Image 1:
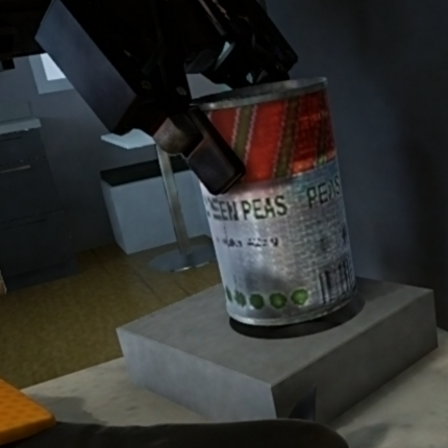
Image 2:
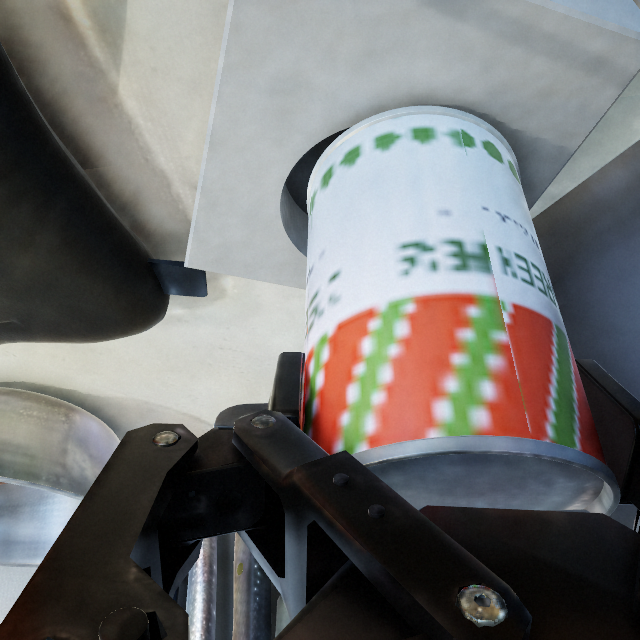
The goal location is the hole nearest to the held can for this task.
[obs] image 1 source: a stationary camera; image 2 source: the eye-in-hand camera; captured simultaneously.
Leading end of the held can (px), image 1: (292, 296)
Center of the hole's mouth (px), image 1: (297, 308)
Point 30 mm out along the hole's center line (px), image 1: (288, 257)
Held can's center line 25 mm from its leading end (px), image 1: (284, 255)
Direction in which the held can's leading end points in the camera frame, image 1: [0.16, 0.91, 0.38]
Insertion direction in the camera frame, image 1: [0.15, 0.92, 0.36]
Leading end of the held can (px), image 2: (410, 199)
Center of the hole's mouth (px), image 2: (381, 210)
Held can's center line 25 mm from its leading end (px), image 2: (417, 249)
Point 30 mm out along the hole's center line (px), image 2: (388, 269)
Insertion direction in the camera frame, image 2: [-0.01, -0.80, 0.61]
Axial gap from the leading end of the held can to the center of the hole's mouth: 3 mm
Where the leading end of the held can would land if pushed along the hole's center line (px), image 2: (409, 193)
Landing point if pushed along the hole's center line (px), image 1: (293, 301)

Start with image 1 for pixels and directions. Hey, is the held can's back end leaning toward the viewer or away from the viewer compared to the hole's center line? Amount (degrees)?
1.2° toward

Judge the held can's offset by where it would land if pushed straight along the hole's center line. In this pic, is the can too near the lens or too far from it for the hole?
Too far

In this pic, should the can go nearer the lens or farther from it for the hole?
Nearer

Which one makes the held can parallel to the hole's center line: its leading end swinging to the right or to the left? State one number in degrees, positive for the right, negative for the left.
-0.6

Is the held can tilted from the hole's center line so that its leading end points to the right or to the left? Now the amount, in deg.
0.6° right
